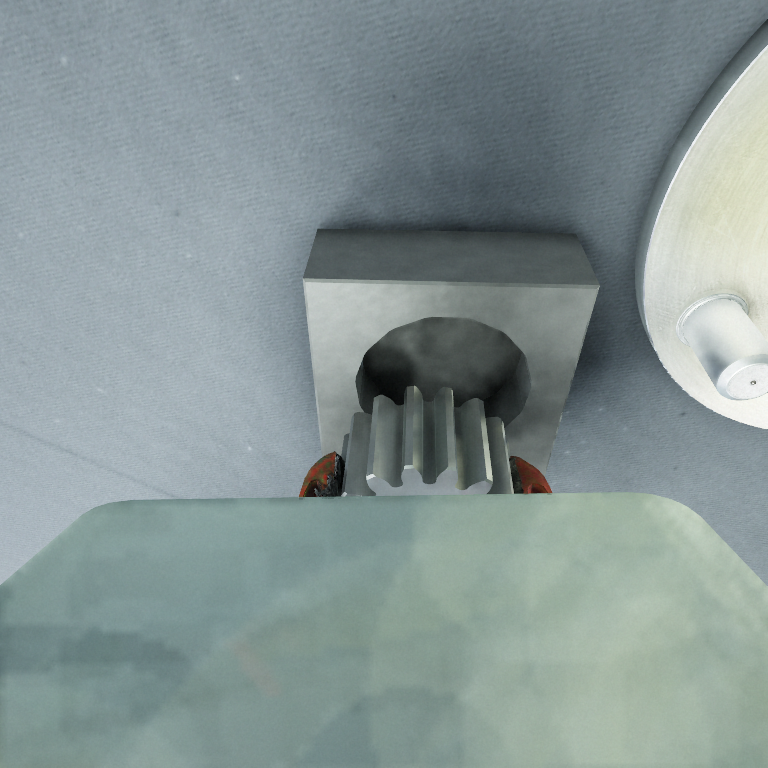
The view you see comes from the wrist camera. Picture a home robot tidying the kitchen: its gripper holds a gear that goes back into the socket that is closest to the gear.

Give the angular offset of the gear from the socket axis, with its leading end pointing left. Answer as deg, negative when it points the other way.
-0.4
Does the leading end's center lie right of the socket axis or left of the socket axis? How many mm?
5 mm left
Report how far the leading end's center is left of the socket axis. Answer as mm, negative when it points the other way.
5
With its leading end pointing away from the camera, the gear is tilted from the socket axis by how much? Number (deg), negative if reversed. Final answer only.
0.1
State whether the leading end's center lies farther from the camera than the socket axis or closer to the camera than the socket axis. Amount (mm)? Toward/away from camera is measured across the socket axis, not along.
12 mm farther
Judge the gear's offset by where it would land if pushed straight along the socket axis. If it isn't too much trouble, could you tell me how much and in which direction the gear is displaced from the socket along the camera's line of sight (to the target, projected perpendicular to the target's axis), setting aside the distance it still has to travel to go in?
12 mm away from the camera
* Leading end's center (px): (425,444)
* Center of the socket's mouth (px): (442,388)
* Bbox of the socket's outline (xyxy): [355, 317, 531, 447]
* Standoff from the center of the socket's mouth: 8 mm
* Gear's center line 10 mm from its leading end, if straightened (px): (425,474)
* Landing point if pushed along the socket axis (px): (424,421)
